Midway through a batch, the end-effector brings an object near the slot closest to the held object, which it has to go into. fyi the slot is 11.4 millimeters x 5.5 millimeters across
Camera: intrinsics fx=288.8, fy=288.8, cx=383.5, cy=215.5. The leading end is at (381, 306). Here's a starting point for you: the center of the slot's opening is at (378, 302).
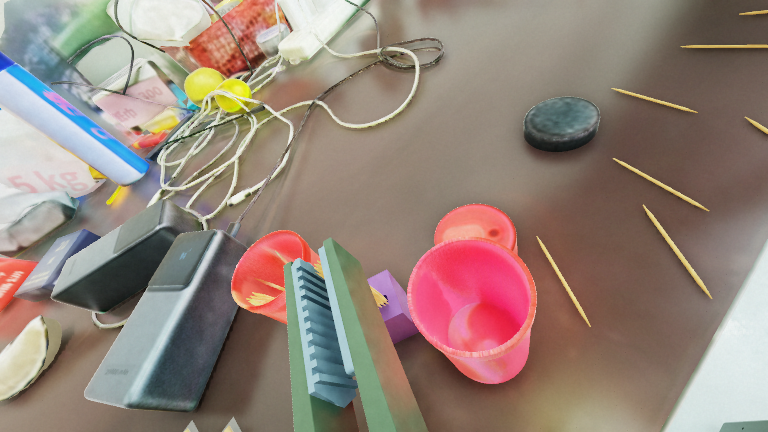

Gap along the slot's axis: 3.4 mm
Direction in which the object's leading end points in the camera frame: [0.41, 0.52, 0.75]

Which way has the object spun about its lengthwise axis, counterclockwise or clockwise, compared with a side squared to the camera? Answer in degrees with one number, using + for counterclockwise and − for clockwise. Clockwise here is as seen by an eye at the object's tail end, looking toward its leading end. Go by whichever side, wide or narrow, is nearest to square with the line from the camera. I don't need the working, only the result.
-32.4

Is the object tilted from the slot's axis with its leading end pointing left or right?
Right

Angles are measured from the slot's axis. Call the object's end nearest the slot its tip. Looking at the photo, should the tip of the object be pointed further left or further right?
It should be pointed further left.
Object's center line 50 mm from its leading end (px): (332, 272)

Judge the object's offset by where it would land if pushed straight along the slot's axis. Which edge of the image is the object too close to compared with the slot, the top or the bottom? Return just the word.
bottom

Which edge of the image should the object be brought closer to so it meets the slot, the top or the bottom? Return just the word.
top
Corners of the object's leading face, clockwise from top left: (374, 307), (387, 300), (389, 304), (376, 311)

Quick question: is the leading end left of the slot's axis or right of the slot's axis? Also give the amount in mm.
Right, 3.3 mm

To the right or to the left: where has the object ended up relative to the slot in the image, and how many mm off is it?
To the right, 3.3 mm
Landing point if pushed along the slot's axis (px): (384, 308)

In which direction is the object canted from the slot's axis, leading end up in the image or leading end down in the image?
Up

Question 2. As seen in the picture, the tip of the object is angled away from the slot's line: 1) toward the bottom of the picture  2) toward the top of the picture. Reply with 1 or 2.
2
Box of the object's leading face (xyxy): [374, 300, 389, 311]
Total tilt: 4.2°
